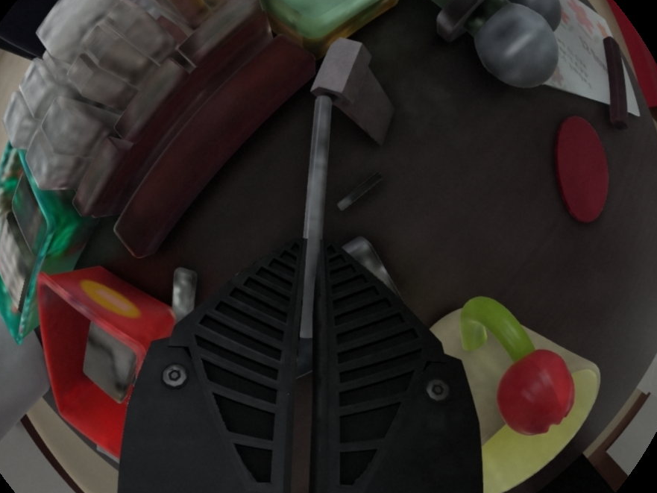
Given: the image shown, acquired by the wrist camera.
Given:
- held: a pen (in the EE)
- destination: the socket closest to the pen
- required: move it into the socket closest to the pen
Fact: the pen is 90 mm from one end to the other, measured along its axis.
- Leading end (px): (323, 99)
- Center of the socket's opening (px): (331, 97)
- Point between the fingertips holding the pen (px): (310, 276)
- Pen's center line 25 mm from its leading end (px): (319, 155)
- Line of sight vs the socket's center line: 69°
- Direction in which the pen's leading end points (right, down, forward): [0.08, -1.00, 0.04]
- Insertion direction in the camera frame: [0.34, -0.92, -0.17]
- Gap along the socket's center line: 2 mm
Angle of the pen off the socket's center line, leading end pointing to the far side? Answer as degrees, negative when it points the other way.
15
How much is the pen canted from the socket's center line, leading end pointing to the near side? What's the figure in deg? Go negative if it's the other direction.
-15
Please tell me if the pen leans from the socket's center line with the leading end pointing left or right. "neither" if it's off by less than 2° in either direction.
Left
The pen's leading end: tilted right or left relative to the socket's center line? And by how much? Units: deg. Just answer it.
14° left
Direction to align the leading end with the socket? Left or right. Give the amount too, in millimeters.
3 mm right
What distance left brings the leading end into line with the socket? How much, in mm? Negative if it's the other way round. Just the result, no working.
-3
